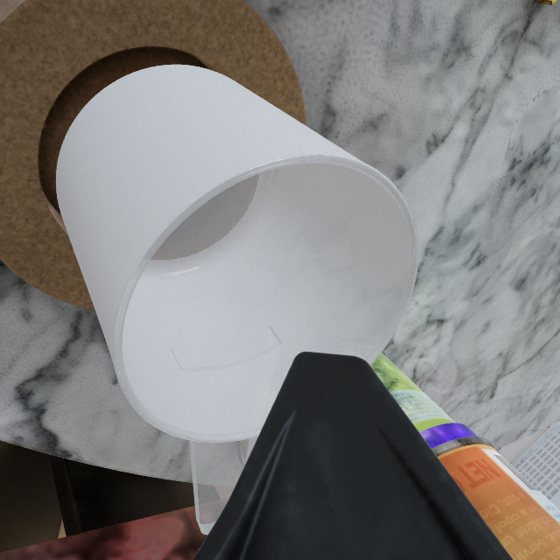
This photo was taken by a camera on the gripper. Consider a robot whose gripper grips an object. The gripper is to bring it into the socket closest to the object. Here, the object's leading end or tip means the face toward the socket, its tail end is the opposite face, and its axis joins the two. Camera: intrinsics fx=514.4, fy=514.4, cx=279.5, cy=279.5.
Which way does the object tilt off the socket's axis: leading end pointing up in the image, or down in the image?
Up

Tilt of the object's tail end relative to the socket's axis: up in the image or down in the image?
Down

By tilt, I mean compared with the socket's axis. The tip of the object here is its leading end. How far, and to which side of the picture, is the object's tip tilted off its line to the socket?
2.0° to the right

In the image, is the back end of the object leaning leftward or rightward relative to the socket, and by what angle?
Leftward, 2.0°

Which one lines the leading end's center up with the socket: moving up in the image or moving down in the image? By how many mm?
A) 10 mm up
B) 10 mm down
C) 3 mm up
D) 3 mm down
D
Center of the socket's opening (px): (159, 167)
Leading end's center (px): (173, 178)
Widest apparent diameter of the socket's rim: 224 px
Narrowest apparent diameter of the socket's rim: 215 px
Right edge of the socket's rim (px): (259, 148)
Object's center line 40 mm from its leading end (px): (258, 288)
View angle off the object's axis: 28.9 degrees
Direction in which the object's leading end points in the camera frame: [-0.45, -0.54, 0.71]
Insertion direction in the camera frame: [-0.49, -0.49, 0.72]
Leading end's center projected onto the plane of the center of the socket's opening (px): (151, 155)
